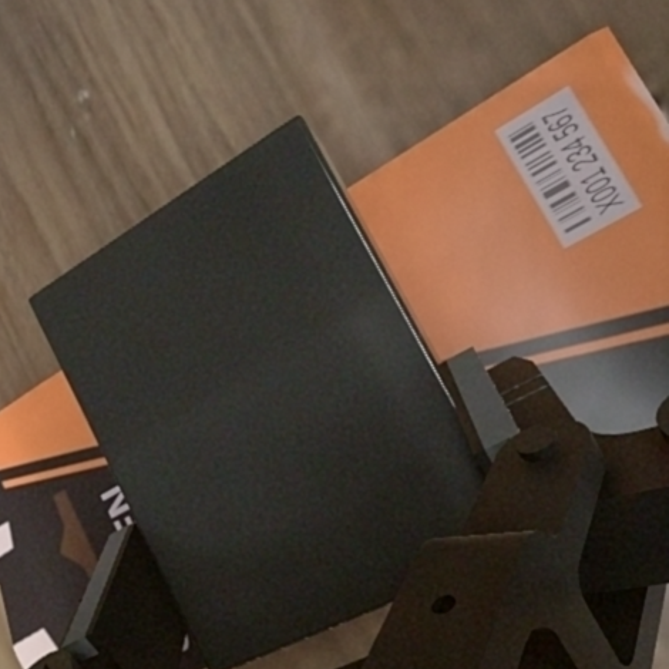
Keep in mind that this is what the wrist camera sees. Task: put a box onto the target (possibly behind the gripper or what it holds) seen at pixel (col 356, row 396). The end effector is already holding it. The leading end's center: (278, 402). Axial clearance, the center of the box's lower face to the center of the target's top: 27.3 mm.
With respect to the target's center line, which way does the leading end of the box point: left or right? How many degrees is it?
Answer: 0.8 deg left
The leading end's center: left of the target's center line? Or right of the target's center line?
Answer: left
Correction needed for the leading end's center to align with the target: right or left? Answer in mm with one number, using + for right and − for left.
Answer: 12.0
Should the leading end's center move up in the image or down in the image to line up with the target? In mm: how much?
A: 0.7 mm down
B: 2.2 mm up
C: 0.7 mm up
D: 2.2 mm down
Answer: C
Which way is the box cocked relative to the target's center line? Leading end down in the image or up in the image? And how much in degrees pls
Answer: 0.6 deg up
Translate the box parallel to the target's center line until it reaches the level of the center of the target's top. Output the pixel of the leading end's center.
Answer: (308, 398)
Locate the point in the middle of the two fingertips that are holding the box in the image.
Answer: (304, 483)
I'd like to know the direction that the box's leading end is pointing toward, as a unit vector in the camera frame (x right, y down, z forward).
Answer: [0.34, -0.06, 0.94]
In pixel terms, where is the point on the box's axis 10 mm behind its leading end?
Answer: (265, 405)
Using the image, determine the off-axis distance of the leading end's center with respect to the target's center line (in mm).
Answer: 12.0
